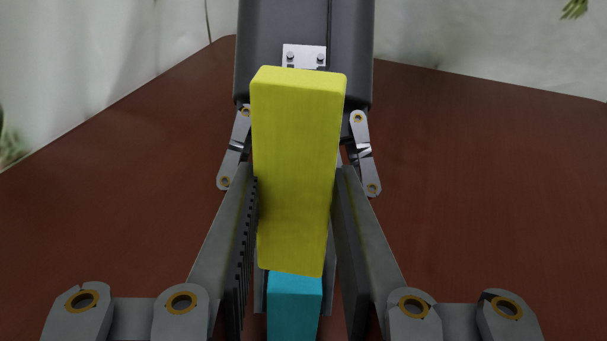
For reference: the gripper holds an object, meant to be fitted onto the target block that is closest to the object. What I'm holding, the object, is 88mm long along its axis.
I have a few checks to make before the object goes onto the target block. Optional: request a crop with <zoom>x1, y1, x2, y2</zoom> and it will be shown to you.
<zoom>130, 11, 460, 341</zoom>
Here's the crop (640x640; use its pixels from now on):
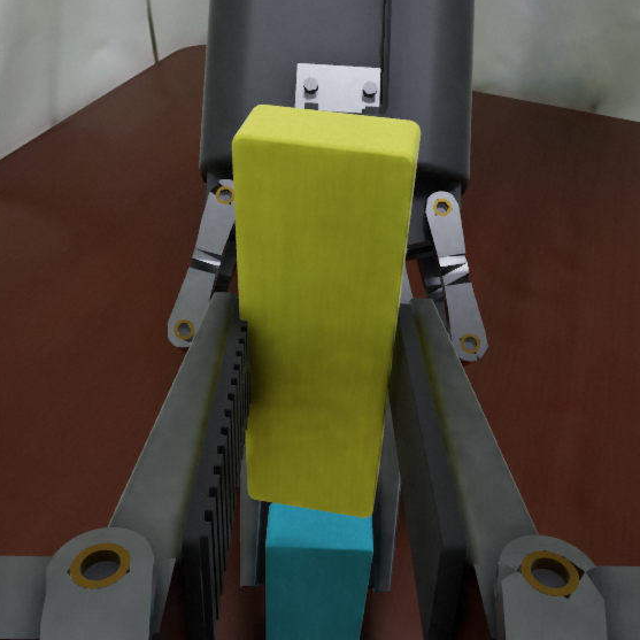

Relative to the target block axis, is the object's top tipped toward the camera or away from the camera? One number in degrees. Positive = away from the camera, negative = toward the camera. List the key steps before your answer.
If it were straight, the object would be seen about 37° from end-on
It's seen about 39° from end-on
Its top leans 39 - 37 = 2° away from the camera, so its bottom points toward the camera
Answer: 2

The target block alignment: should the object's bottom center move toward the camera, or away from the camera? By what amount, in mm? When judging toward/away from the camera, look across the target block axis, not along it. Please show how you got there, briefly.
Bottom at (314, 487), target block at (319, 524)
Gap along the axis ≈ 28.8 mm
Pushed straight on, it lands at (310, 556)
Its miss has a component of 32.2 px toward the camera
Scale that way ≈ 3.35 px/mm
Offset = 32.2 / 3.35 = 9.6 mm
Answer: 9.6 mm away

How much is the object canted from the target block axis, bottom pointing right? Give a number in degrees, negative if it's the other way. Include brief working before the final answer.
Bottom at (314, 487)
50 mm back along its center line: (321, 318)
If it were straight, that would be at (324, 322)
The difference has a component of 3.0 px left
At about 5.28 px/mm, that's 3.0 / 5.28 = 0.6 mm
Its top leans asin(0.6 / 50) = 1° that way, so its bottom points right
Answer: 1

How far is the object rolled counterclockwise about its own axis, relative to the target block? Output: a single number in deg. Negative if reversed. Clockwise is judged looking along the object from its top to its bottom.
-10

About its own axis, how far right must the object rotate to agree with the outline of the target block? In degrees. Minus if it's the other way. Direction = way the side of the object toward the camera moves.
10

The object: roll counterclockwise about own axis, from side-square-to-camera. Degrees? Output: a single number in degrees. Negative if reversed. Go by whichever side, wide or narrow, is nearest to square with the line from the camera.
-9

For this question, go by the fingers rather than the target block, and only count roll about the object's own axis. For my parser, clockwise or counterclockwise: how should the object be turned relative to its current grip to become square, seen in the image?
counterclockwise

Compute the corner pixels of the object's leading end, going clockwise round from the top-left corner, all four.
(261, 456), (378, 474), (371, 520), (247, 499)

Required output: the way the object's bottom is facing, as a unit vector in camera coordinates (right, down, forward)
[-0.05, 0.79, 0.61]
